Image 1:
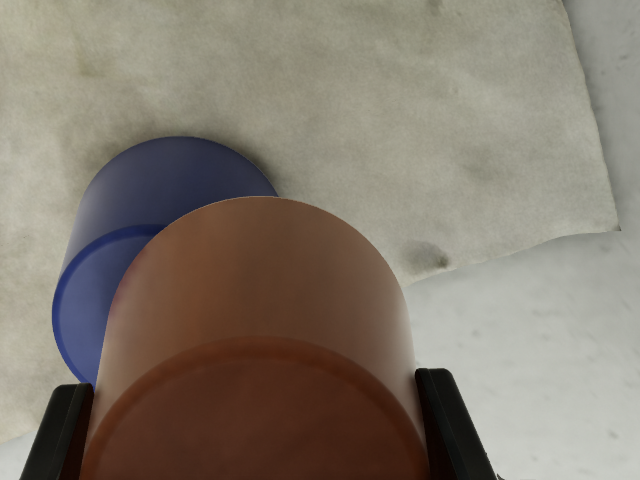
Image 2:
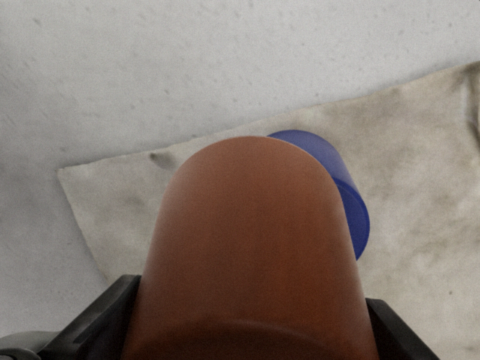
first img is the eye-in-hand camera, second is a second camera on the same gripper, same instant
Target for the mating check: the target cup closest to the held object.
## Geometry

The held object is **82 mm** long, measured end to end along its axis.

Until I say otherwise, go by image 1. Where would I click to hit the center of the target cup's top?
[154, 324]
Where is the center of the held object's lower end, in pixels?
[260, 344]
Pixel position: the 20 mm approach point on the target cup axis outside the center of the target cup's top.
[142, 356]
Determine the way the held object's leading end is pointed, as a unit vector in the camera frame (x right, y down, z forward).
[-0.07, -0.17, 0.98]
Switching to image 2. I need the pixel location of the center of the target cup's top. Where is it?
[311, 232]
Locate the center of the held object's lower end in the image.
[250, 223]
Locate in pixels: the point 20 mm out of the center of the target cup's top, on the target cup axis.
[320, 253]
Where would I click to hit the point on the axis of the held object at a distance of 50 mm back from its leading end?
[249, 308]
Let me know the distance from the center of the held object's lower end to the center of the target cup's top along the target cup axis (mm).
6.2 mm
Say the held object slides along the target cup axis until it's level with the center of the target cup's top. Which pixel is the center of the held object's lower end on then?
[250, 218]
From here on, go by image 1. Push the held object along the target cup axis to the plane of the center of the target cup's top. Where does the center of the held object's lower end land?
[260, 335]
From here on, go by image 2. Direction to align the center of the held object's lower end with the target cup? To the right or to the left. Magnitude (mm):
Right, 25.1 mm
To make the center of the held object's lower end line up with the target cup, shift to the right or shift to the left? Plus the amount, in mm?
Right, 25.1 mm
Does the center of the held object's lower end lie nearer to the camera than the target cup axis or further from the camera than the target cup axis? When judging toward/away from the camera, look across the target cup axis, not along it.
Nearer
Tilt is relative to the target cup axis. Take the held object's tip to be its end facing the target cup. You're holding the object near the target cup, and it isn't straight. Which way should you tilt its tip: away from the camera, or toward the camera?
away
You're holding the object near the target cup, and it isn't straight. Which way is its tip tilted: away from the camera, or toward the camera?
toward
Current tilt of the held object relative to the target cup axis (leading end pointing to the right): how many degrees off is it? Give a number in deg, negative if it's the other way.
1
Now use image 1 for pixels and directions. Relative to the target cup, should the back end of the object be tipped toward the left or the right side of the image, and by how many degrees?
Toward the right side, 2 degrees
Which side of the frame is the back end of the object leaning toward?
Left
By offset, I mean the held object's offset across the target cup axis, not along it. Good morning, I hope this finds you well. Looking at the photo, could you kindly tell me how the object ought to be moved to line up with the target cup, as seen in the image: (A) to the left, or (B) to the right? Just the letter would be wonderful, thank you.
A
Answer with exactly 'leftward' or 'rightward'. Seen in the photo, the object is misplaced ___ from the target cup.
rightward
